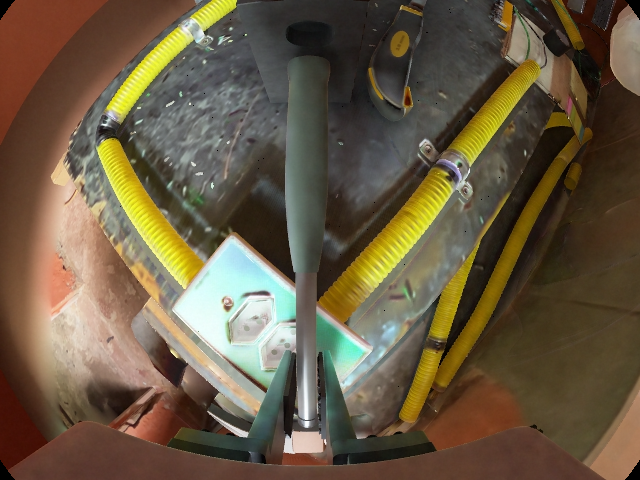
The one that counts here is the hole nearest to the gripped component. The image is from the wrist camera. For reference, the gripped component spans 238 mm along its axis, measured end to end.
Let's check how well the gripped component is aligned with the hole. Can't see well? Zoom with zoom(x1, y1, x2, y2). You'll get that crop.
zoom(180, 0, 440, 260)
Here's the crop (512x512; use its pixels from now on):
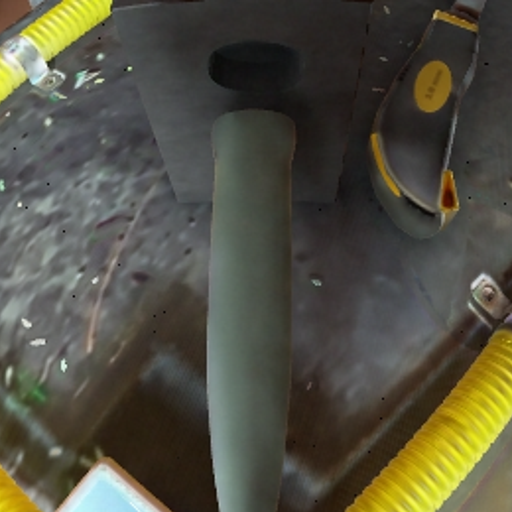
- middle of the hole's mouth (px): (255, 67)
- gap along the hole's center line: 11.7 mm
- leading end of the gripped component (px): (254, 125)
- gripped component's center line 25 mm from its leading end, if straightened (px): (252, 188)

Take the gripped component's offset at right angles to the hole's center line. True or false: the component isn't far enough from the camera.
False

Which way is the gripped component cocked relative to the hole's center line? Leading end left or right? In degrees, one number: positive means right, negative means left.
0
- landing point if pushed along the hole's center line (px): (256, 99)
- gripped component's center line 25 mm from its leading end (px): (252, 188)
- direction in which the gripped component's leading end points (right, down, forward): [0.01, -1.00, 0.03]
